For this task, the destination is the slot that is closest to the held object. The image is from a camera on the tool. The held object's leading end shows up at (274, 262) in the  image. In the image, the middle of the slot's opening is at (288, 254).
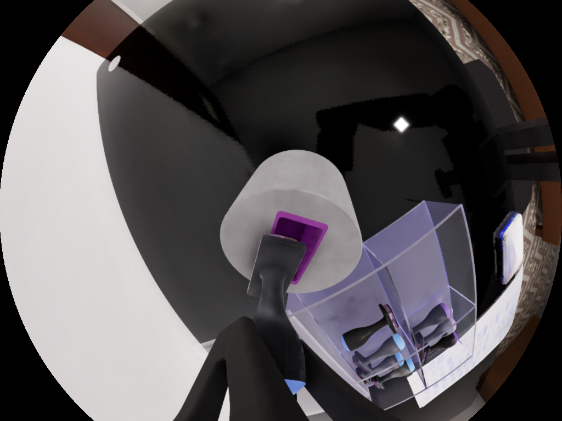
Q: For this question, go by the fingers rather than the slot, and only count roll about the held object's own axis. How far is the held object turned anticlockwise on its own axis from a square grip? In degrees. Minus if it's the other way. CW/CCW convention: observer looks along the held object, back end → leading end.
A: 30.4

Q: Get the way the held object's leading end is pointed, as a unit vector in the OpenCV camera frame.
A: [0.01, -0.49, 0.87]

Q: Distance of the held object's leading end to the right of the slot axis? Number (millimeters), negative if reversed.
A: -6.2

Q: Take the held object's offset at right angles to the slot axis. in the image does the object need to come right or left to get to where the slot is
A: right

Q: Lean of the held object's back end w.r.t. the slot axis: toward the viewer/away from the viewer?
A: toward

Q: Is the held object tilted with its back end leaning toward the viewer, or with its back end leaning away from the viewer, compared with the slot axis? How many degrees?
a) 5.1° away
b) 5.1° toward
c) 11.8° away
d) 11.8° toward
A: b

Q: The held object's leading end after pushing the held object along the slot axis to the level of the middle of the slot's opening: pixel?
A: (274, 258)

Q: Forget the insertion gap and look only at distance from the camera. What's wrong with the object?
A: Too far from the camera.

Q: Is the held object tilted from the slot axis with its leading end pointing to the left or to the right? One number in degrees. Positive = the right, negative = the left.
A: -7.1

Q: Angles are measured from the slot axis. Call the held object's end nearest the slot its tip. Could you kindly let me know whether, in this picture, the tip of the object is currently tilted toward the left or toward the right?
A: The tip is tilted toward the left.

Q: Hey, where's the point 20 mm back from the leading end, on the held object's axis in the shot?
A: (272, 295)

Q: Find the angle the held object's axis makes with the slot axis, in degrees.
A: 8.7
